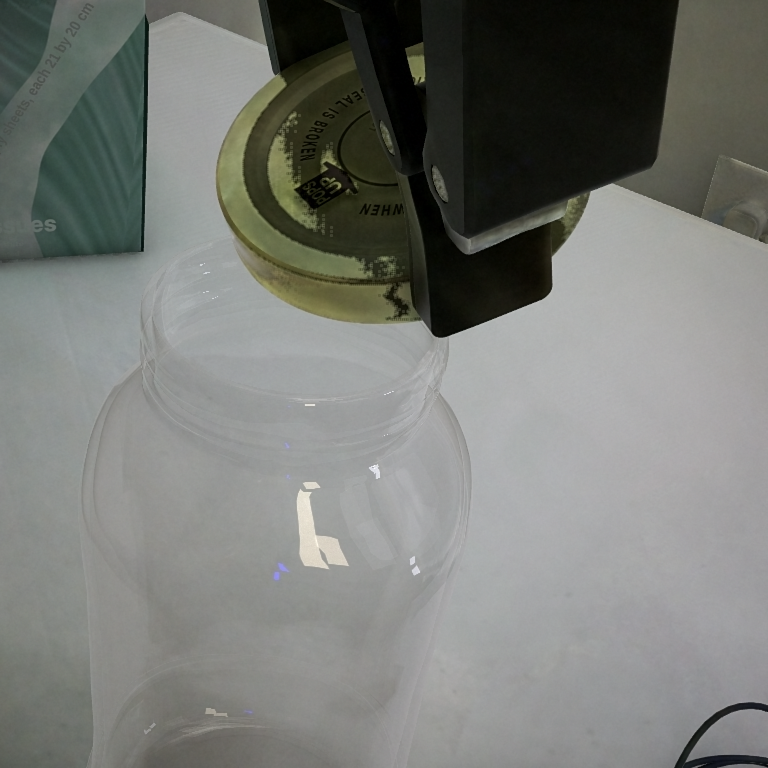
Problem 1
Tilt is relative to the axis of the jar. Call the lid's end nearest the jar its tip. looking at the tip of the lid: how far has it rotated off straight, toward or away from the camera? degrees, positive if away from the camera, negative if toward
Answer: +15°
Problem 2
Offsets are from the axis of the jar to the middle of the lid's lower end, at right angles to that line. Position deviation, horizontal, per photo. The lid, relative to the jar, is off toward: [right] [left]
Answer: Right
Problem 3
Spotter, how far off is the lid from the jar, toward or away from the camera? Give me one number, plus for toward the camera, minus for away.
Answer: +8.1 mm
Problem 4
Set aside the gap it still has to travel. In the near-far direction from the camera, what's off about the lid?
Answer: It's too near the camera.
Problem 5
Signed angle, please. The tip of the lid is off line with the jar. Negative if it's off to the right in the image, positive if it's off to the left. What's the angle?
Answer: -17°
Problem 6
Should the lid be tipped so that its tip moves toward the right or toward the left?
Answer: Its tip should move toward the left.
